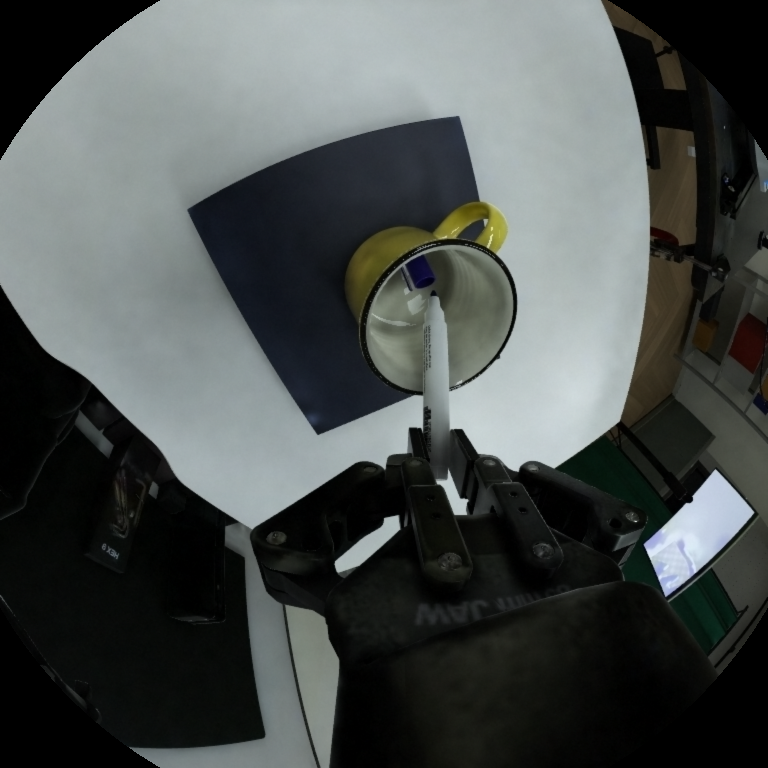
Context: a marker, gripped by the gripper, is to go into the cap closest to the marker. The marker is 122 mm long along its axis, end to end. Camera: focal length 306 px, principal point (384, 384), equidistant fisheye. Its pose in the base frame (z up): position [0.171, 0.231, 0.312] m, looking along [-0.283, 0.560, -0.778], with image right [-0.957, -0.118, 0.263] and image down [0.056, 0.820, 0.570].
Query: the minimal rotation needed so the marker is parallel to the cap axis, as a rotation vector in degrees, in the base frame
[-5, -20, 15]
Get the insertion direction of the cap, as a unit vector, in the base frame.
[0.23, -0.63, -0.74]
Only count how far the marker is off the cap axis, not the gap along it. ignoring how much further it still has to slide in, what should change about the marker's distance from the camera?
make it closer
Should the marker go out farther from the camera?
No
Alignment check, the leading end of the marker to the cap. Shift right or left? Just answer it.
left
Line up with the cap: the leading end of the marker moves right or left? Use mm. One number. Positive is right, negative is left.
-2.7
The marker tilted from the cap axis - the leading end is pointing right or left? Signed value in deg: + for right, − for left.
17
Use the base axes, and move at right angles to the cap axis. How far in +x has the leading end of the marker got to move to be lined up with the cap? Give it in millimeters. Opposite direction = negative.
4.7
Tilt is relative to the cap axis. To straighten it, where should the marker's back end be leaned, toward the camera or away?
It should be leaned away from the camera.
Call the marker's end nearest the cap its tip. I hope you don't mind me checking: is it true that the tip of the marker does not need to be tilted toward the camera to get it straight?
No
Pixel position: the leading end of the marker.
(433, 290)
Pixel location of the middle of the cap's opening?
(425, 282)
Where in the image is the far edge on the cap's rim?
(427, 286)
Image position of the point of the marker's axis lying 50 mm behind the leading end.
(435, 356)
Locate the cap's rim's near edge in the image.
(423, 279)
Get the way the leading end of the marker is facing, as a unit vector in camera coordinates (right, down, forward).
[0.05, -0.93, 0.37]
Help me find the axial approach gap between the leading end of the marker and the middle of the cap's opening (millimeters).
5.6 mm
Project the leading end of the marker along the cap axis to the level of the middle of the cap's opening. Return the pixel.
(430, 283)
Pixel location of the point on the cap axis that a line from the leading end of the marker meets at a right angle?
(428, 289)
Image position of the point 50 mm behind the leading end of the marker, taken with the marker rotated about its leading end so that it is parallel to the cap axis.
(462, 358)
